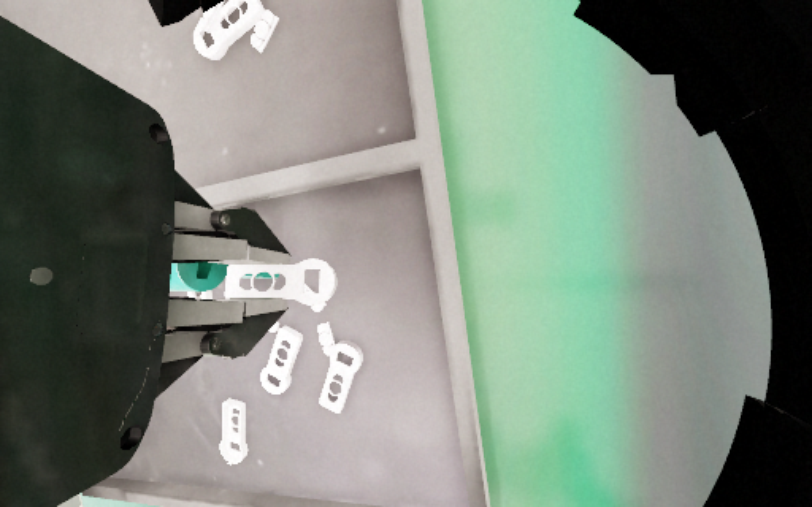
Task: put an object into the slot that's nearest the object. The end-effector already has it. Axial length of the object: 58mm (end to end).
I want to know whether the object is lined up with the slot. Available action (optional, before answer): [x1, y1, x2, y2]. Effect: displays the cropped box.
[130, 190, 330, 390]
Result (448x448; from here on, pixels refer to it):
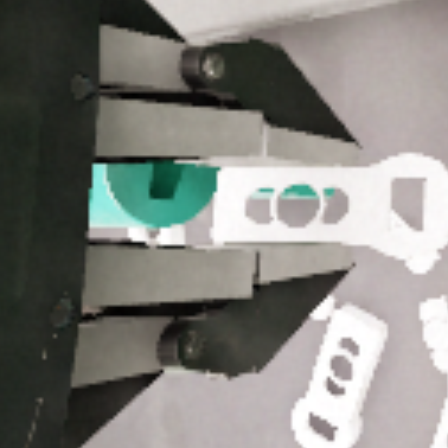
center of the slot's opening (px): (169, 162)
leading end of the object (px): (223, 206)
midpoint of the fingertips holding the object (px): (299, 205)
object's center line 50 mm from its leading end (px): (429, 206)
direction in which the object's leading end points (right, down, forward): [-1.00, 0.00, 0.02]
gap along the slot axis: 20.7 mm
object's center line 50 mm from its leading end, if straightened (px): (404, 207)
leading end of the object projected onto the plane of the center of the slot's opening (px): (157, 206)
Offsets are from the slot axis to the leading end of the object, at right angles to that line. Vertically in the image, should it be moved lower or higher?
Higher
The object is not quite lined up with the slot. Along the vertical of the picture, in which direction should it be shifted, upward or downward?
Upward
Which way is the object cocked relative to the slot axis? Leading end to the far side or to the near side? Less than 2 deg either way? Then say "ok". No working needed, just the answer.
near side
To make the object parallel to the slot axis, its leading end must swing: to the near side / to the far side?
far side
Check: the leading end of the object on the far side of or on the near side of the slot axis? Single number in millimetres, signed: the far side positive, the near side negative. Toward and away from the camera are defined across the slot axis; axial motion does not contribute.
-2.9
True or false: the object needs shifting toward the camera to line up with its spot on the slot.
False
